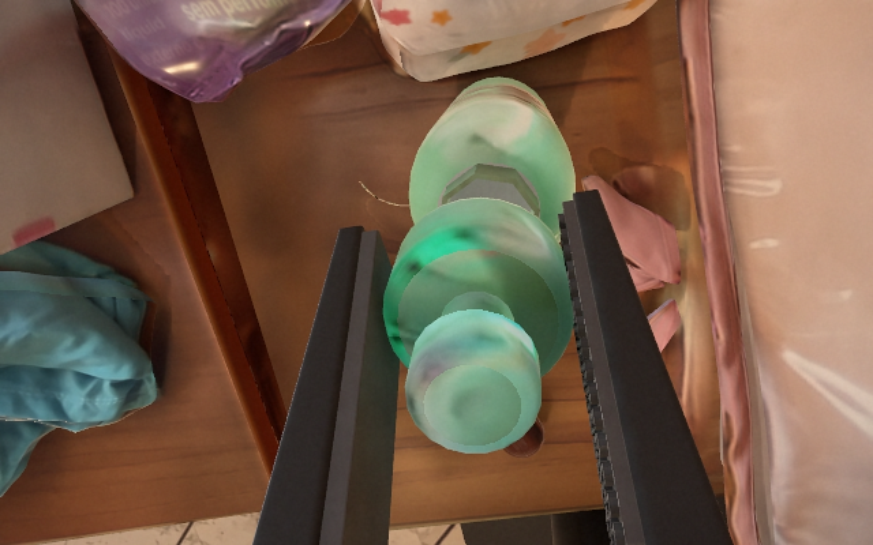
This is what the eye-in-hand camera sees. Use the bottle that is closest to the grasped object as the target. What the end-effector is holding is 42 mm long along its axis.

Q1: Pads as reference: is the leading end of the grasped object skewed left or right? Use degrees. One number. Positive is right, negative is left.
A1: 0
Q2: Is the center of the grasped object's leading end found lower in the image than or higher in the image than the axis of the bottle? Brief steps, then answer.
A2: Leading end at (479, 278), bottle at (487, 223)
Gap along the axis ≈ 53.3 mm
Pushed straight on, it lands at (488, 211)
Its miss has a component of 11.9 px up in the image
Scale that way ≈ 3.61 px/mm
Offset = 11.9 / 3.61 = 3.3 mm
Final answer: higher
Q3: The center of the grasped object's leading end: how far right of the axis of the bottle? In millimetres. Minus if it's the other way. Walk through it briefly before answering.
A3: Leading end at (479, 278), bottle at (487, 223)
Gap along the axis ≈ 53.3 mm
Pushed straight on, it lands at (488, 211)
Its miss has a component of 0.8 px right
Scale that way ≈ 3.73 px/mm
Offset = 0.8 / 3.73 = 0.2 mm
Final answer: +0.2
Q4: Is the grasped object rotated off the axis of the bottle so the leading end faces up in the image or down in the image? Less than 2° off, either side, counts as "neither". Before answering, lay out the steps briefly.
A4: Leading end at (479, 278)
30 mm back along its center line: (474, 360)
If it were straight, that would be at (471, 344)
The difference has a component of 16.2 px down in the image
At about 5.84 px/mm, that's 16.2 / 5.84 = 2.8 mm
Its tail end leans asin(2.8 / 30) = 5° that way, so its leading end points up in the image
Final answer: up
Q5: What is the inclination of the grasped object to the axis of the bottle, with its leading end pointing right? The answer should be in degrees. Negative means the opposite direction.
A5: -1
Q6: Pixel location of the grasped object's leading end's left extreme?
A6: (394, 276)
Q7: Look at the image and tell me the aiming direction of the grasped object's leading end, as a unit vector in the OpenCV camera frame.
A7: [0.08, -0.42, 0.91]
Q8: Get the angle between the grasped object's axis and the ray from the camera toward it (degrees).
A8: 25
